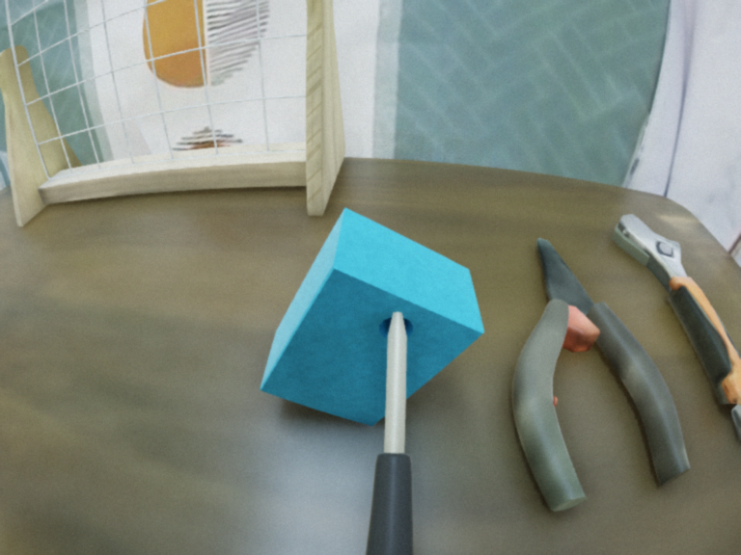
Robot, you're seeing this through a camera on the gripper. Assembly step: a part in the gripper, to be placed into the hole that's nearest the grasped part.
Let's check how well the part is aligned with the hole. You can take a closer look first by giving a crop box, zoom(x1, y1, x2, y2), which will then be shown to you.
zoom(250, 280, 460, 490)
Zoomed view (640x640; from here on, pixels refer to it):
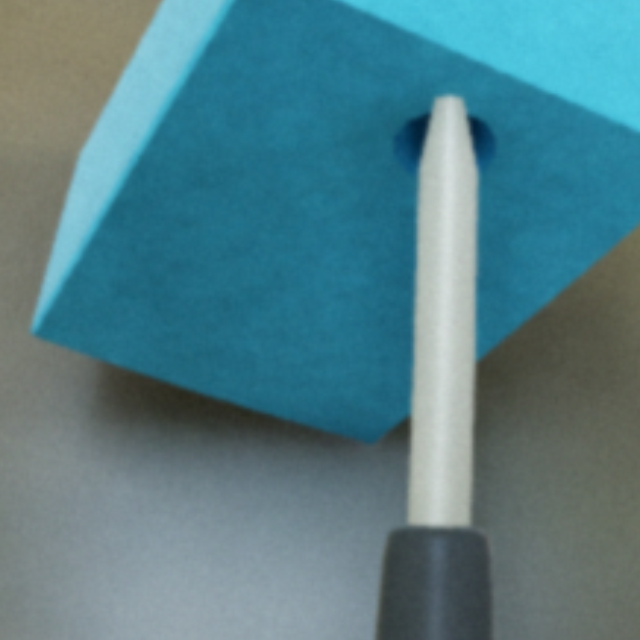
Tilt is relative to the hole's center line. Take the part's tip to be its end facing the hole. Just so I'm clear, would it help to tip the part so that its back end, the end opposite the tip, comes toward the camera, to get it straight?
Yes
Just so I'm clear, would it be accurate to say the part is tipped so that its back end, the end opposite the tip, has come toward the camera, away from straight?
No
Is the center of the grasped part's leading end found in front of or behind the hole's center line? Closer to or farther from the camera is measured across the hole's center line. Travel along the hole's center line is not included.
In front
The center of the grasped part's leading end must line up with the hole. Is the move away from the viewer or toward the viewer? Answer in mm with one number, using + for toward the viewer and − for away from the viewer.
-7
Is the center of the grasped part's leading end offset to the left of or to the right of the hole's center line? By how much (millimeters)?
0 mm
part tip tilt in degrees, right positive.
2
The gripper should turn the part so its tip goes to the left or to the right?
So the tip goes to the left.
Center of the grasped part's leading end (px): (449, 100)
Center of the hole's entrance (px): (445, 147)
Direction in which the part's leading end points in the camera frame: [0.04, -0.91, 0.41]
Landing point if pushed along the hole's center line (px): (449, 94)
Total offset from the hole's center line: 7 mm
